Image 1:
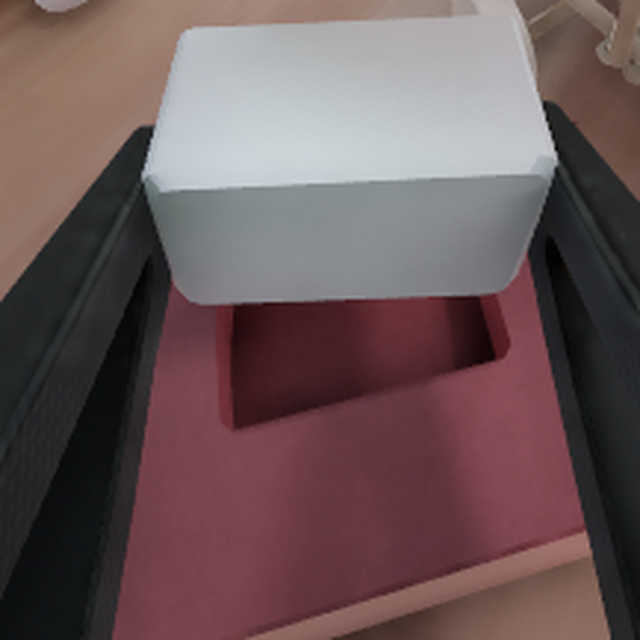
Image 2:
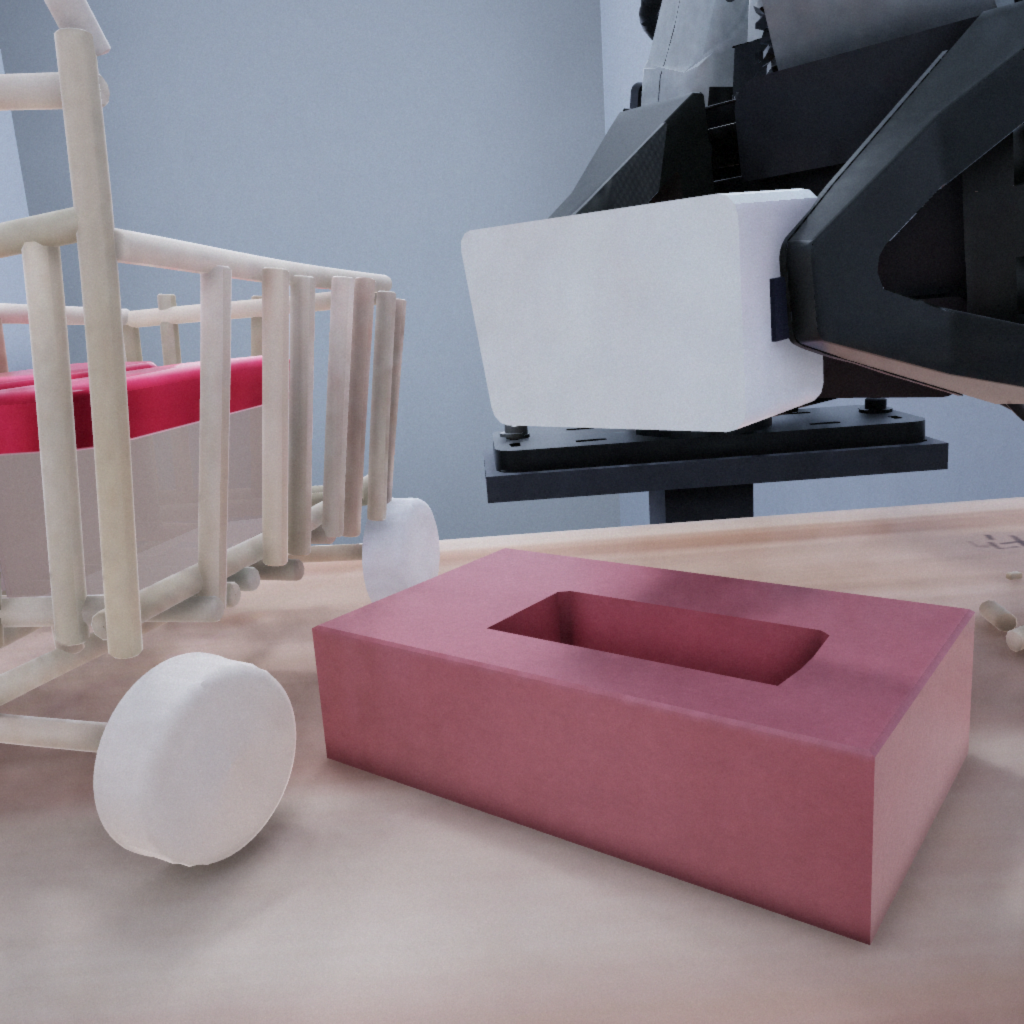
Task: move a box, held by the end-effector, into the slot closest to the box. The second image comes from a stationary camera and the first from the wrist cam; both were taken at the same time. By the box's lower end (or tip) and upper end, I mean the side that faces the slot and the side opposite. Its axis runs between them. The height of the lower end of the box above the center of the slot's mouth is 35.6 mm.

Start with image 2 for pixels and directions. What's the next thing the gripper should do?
Tilt the box's upper end 2° to the right and 3° further from the camera, pivoting on its lower end. Twist it 9° anticlockwise, as seen from its upper end. Then guide it straight in.
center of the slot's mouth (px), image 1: (357,309)
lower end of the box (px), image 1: (351,218)
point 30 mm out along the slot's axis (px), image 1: (351,234)
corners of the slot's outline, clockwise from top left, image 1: (216,267), (470,208), (514,355), (215,436)
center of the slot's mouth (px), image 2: (655,630)
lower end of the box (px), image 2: (647,417)
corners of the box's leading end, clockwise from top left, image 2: (495,424), (582,400), (818,409), (736,440)
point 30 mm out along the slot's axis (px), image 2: (649,452)
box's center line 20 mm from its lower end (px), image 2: (638,288)
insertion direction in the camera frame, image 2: [0.06, 0.97, 0.22]
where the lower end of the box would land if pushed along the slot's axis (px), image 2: (654,630)
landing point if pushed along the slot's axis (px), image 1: (359,309)
